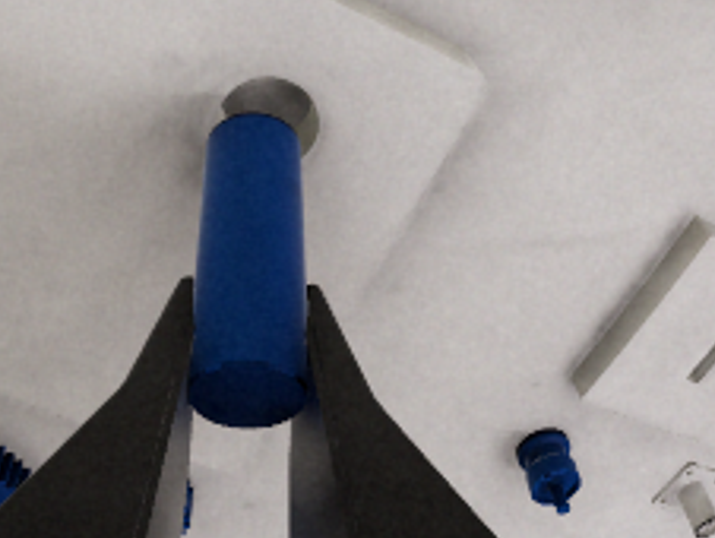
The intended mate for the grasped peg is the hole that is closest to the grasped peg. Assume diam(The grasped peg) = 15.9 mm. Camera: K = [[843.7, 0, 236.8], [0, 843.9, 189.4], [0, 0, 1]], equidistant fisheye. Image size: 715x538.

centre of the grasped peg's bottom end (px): (253,147)
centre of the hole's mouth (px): (267,124)
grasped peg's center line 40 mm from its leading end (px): (248,342)
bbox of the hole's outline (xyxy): [217, 78, 318, 170]
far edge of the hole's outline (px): (268,170)
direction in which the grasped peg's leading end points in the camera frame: [0.03, -0.68, 0.73]
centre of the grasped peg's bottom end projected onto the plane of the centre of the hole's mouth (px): (253,137)
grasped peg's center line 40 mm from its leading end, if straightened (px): (253,286)
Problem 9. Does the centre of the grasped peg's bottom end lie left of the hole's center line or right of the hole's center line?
left
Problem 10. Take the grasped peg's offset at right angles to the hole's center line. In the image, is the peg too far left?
Yes
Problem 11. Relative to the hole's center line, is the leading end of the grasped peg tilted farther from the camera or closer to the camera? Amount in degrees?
closer, 14°
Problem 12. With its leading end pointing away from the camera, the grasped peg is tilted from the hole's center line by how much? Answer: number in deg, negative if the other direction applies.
-14
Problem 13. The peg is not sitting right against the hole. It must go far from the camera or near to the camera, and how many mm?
Near to the camera, by 2.3 mm.
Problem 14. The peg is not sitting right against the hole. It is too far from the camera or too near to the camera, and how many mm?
Too far from the camera, by 2.3 mm.
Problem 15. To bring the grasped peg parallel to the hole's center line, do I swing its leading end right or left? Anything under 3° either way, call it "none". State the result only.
none
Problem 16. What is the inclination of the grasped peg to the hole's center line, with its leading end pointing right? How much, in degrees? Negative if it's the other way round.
1
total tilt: 14°
